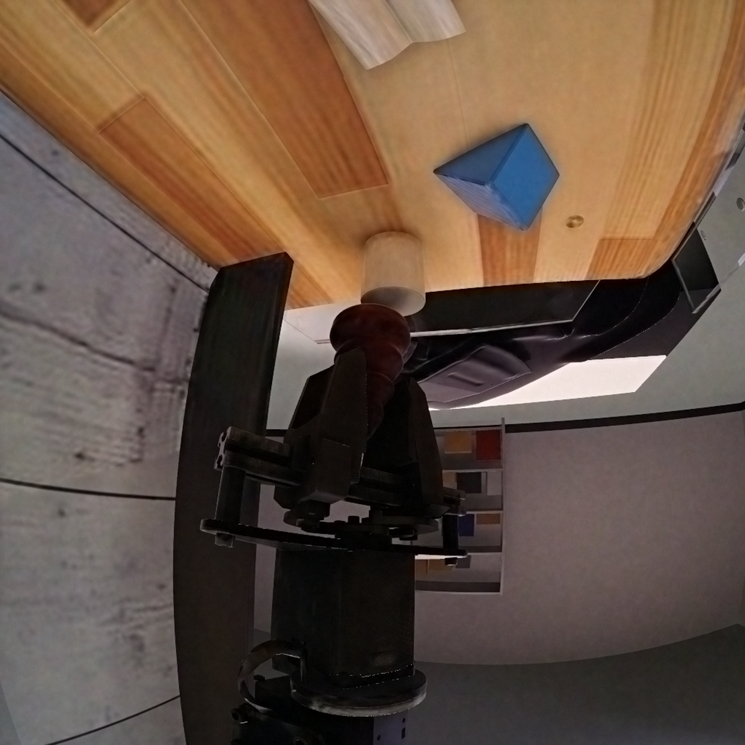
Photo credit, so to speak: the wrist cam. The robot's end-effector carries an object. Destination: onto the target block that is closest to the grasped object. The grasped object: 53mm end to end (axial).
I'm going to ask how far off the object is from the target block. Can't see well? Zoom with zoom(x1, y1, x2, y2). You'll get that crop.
zoom(280, 270, 440, 430)
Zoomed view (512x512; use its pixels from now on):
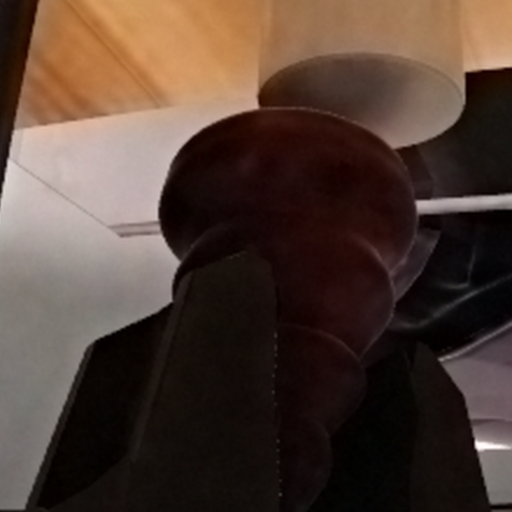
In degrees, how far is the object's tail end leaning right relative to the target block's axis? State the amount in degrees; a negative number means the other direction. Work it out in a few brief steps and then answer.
Leading end at (290, 173)
30 mm back along its center line: (279, 372)
If it were straight, that would be at (282, 393)
The difference has a component of 2.6 px left
At about 8.2 px/mm, that's 2.6 / 8.2 = 0.3 mm
Its tail end leans asin(0.3 / 30) = 1° that way, so its leading end points right
Final answer: -1
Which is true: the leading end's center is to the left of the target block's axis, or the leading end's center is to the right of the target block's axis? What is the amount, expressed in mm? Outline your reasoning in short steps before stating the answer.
Leading end at (290, 173), target block at (361, 108)
Gap along the axis ≈ 10.4 mm
Pushed straight on, it lands at (292, 104)
Its miss has a component of 68.3 px left
Scale that way ≈ 7.33 px/mm
Offset = 68.3 / 7.33 = 9.3 mm
Final answer: left, 9.3 mm
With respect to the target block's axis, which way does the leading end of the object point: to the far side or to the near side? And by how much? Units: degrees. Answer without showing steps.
far side, 14 degrees
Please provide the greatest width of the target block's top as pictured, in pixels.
208 px
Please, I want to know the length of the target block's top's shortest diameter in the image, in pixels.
97 px
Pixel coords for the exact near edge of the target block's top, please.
(365, 55)
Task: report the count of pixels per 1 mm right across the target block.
7.3
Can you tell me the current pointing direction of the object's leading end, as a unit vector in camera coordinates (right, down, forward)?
[0.04, -0.86, 0.51]
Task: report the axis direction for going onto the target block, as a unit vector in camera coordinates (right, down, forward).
[0.03, -0.95, 0.30]
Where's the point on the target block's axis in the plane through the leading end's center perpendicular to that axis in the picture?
(360, 177)
